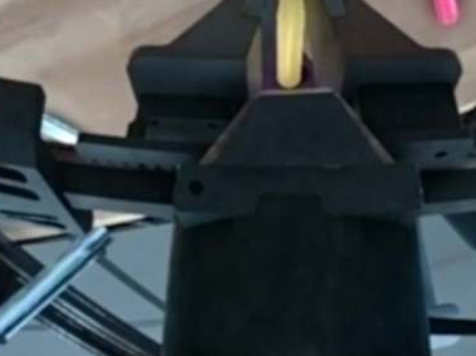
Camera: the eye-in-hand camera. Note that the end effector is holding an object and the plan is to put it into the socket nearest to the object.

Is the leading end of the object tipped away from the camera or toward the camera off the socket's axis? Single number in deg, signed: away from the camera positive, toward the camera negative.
12
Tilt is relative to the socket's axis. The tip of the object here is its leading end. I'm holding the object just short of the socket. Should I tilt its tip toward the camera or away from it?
Toward the camera.
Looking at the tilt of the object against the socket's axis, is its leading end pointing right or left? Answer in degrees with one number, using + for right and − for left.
1
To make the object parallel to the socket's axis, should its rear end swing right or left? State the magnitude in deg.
Right, 1 degree
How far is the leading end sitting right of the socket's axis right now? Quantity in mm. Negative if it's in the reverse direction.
-2.4
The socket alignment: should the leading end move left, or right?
Right
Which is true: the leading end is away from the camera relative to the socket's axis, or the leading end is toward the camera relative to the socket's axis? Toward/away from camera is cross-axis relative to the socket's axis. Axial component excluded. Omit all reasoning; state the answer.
Toward
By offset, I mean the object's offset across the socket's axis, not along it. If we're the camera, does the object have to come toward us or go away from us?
away from us
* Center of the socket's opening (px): [295, 73]
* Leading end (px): [288, 80]
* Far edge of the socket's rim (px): [295, 63]
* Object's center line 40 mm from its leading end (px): [291, 15]
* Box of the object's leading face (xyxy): [278, 71, 299, 88]
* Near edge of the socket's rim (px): [294, 84]
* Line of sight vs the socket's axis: 50 degrees
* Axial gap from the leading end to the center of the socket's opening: 1.4 mm
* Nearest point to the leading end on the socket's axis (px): [295, 71]
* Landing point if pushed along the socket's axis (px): [288, 82]
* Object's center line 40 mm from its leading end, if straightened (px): [294, 1]
